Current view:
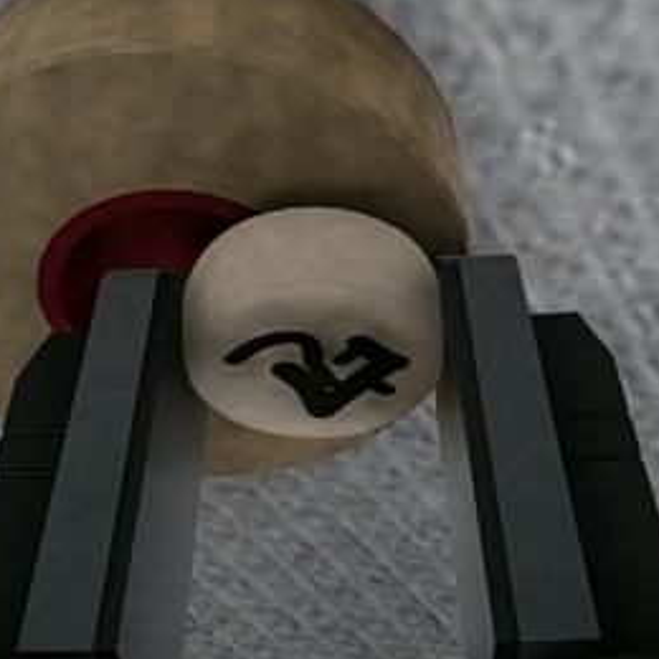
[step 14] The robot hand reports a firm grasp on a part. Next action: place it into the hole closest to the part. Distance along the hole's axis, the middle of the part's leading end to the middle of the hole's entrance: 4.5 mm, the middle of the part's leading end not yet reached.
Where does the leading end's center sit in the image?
[313, 281]
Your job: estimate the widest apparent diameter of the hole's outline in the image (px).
247 px
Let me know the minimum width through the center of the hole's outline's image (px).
174 px
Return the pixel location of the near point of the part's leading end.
[328, 198]
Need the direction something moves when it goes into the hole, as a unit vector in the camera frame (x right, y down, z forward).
[0.03, -0.64, 0.77]
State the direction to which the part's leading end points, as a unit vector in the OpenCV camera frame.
[0.02, -0.74, 0.67]
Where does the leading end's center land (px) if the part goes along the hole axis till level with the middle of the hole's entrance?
[314, 251]
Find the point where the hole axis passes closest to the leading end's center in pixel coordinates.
[176, 332]
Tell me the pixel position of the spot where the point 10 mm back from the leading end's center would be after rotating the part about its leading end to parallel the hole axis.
[311, 357]
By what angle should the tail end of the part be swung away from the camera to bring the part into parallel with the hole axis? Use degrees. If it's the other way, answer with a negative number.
-8
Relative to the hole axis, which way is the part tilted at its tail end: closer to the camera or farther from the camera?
farther
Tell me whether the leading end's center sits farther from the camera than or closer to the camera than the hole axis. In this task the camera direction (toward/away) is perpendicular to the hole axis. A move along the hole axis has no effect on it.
closer
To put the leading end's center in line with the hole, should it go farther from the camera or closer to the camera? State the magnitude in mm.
farther, 9 mm
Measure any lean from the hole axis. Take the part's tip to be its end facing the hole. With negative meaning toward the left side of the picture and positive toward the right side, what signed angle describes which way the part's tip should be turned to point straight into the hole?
+2°
